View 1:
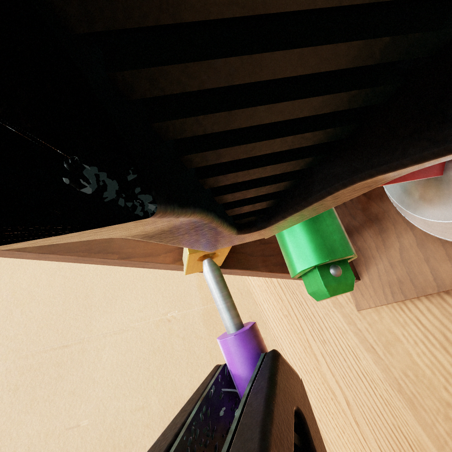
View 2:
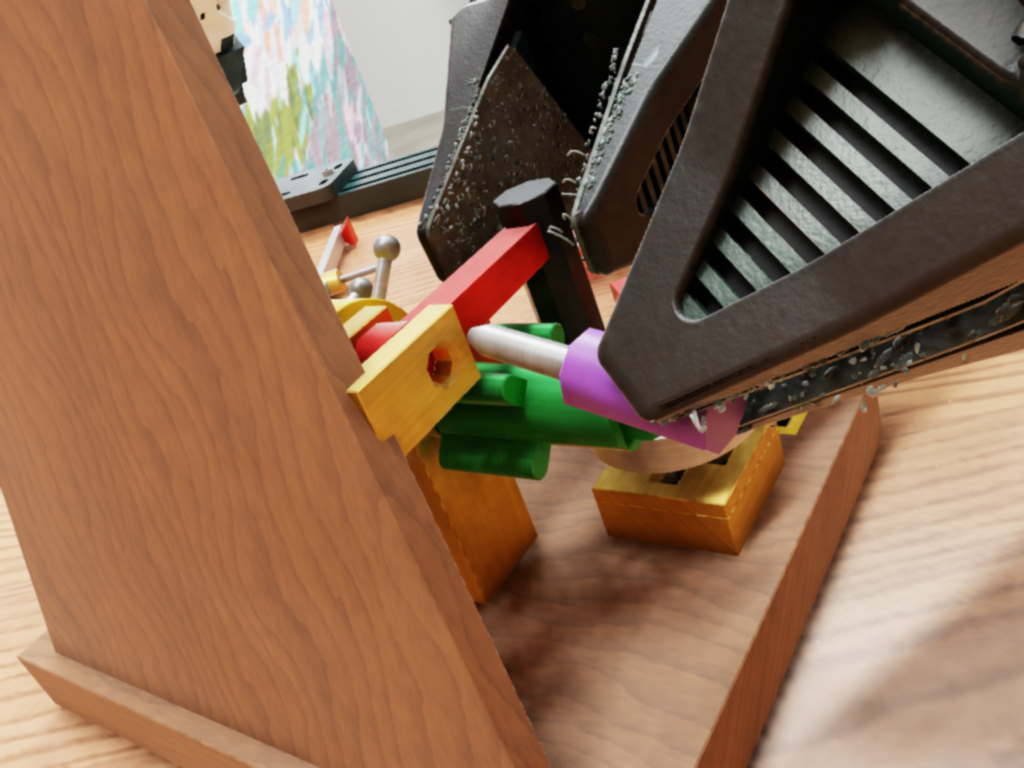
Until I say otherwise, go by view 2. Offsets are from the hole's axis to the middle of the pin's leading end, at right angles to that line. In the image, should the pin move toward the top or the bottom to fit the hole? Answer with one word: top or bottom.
bottom
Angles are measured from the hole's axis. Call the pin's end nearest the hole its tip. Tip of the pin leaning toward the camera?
No
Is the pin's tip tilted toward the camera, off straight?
No.
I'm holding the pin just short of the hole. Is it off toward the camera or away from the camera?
It's off away from the camera.
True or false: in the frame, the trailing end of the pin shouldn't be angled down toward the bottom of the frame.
True
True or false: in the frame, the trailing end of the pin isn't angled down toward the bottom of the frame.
False
